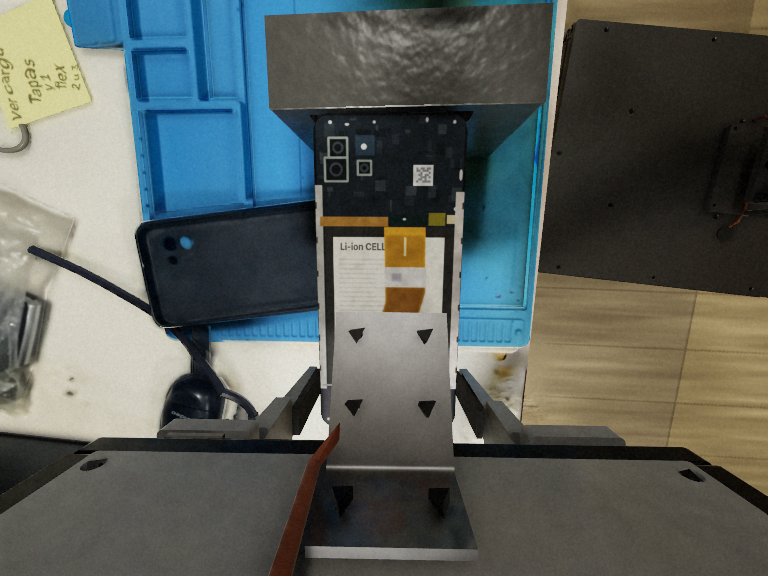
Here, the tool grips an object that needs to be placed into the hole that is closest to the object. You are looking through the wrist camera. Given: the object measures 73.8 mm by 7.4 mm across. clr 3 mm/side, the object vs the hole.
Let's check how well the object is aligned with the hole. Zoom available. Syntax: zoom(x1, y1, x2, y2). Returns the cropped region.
zoom(220, 60, 590, 430)
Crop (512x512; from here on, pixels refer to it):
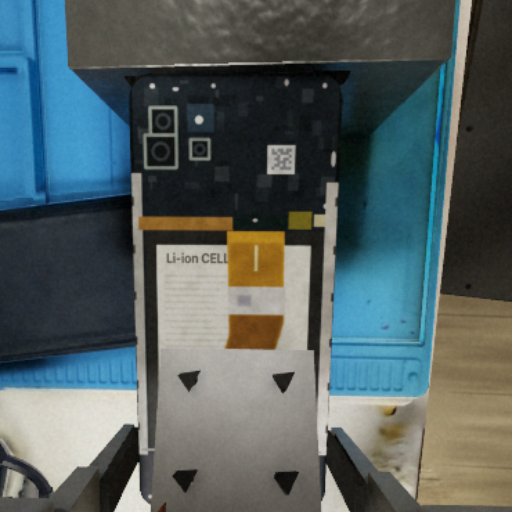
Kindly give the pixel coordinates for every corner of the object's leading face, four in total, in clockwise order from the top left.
[139, 72], [331, 71], [327, 80], [144, 80]
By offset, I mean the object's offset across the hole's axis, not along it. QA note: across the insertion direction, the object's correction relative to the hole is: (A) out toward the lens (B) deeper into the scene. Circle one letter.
B
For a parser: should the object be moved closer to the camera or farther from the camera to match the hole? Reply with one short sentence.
It should be moved farther from the camera.
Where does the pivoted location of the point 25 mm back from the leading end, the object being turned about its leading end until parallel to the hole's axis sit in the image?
[235, 151]
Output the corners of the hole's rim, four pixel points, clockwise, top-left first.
[123, 75], [351, 70], [343, 85], [133, 89]
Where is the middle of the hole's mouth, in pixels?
[236, 80]
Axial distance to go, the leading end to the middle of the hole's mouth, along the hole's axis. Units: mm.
1 mm
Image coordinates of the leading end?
[235, 76]
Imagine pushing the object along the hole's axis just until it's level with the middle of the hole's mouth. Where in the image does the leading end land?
[235, 73]
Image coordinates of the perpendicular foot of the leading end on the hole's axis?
[236, 83]
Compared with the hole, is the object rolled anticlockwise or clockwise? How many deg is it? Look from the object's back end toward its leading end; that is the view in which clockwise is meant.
2° clockwise
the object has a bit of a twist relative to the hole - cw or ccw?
cw
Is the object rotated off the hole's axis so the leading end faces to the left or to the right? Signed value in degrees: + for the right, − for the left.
0
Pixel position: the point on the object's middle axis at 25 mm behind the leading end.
[234, 151]
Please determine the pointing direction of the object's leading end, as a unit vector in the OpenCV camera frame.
[0.01, -0.99, -0.15]
